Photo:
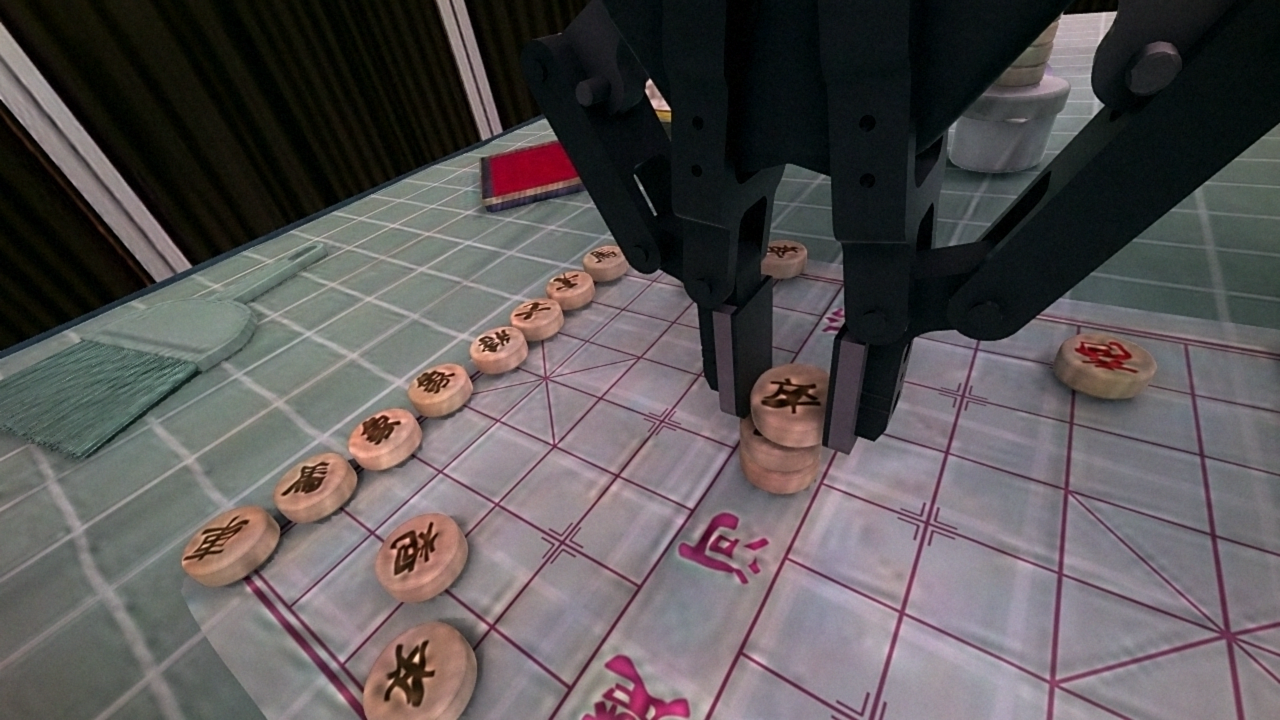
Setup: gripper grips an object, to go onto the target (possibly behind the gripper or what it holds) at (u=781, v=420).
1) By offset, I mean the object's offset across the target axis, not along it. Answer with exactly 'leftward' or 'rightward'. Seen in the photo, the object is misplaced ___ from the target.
rightward

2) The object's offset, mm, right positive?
4.0 mm

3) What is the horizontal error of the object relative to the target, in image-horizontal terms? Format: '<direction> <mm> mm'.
right 4.0 mm

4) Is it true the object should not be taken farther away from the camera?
No

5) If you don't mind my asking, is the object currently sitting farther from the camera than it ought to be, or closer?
closer

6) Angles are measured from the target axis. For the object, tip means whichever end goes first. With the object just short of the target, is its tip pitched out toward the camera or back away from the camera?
Back away from the camera

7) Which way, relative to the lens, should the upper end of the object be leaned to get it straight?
Away from the lens

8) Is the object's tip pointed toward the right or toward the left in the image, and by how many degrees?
Toward the right, 2.2°
